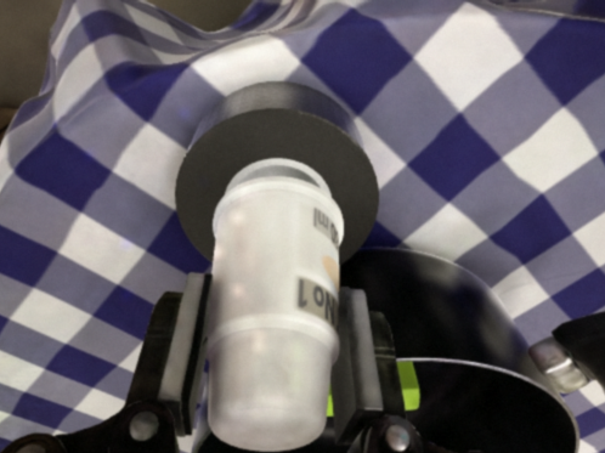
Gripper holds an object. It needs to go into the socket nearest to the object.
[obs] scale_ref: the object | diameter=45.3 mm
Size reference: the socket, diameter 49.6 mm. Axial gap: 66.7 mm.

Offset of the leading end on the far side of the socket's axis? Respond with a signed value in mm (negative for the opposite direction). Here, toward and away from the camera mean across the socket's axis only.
-33.8
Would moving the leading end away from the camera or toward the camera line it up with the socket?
Away
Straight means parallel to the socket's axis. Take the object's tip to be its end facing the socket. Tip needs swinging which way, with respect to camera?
Away from the camera.
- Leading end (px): (278,225)
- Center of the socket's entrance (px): (278,208)
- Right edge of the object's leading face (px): (342,228)
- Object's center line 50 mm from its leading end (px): (271,355)
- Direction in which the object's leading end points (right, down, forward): [0.00, -0.71, 0.70]
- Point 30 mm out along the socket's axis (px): (277,241)
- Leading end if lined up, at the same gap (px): (276,296)
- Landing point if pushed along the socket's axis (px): (280,148)
